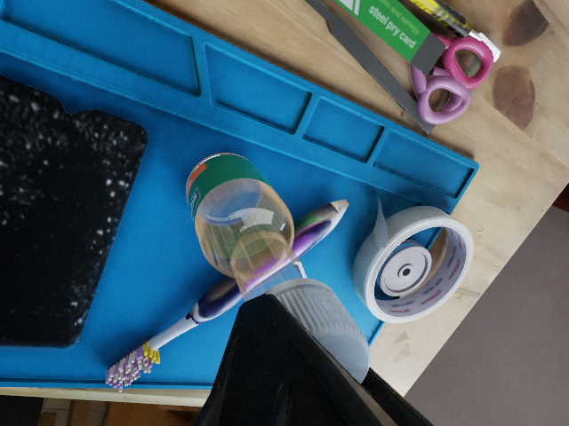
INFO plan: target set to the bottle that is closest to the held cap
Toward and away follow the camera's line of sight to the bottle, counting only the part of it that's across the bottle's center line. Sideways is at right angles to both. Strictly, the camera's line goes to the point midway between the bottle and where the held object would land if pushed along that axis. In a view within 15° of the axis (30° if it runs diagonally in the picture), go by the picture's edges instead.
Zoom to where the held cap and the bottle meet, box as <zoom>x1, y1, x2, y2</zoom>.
<zoom>200, 180, 390, 370</zoom>
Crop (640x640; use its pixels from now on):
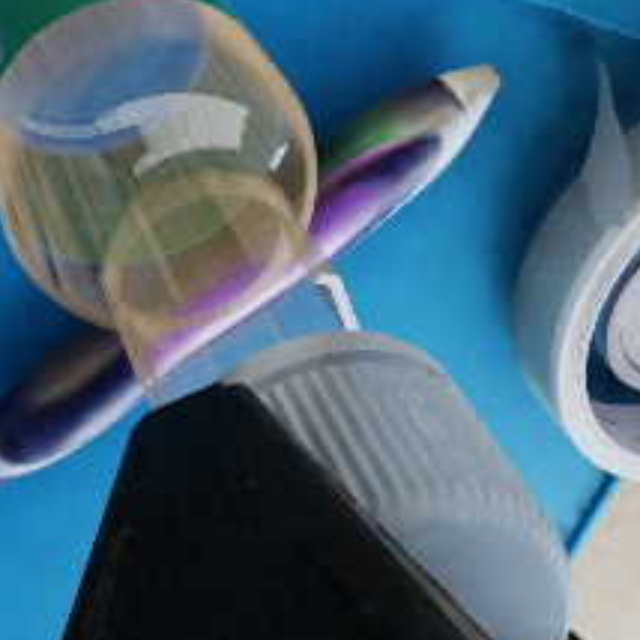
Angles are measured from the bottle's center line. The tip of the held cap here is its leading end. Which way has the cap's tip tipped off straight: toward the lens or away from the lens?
Away from the lens, by 3°.
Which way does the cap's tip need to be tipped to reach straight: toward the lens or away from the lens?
Toward the lens, by 3°.
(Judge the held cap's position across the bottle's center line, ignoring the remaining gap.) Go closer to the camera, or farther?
Farther.
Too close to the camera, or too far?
Too close.
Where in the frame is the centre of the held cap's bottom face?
(311, 470)
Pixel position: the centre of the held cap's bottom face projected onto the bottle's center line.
(327, 498)
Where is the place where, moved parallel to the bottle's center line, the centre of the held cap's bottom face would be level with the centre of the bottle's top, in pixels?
(239, 332)
